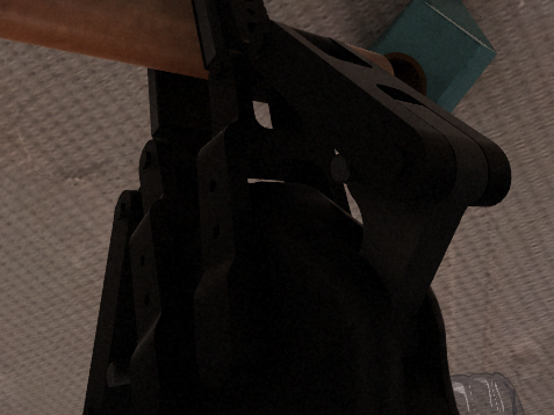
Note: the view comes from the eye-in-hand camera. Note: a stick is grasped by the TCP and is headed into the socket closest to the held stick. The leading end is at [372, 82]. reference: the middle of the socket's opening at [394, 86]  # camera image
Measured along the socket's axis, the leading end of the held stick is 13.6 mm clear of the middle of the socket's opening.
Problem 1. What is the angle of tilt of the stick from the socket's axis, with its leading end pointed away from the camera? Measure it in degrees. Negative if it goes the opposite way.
-11.6

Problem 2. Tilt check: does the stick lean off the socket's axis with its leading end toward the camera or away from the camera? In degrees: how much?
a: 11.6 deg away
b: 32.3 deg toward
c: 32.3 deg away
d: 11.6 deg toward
d

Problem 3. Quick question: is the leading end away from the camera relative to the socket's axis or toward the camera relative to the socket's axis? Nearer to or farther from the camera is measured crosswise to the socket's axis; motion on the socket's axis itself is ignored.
Away

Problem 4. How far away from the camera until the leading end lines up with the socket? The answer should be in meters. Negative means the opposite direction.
-0.0035

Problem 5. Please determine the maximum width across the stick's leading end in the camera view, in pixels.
59 px

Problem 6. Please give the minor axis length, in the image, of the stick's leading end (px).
43 px

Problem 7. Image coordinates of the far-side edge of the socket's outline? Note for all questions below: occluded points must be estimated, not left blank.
[370, 80]

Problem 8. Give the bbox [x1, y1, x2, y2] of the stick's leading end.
[352, 53, 395, 111]

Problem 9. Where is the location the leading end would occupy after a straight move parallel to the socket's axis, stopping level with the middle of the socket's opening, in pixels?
[387, 86]

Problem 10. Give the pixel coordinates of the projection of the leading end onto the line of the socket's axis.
[379, 82]

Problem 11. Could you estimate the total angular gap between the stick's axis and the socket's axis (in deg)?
11.7 deg
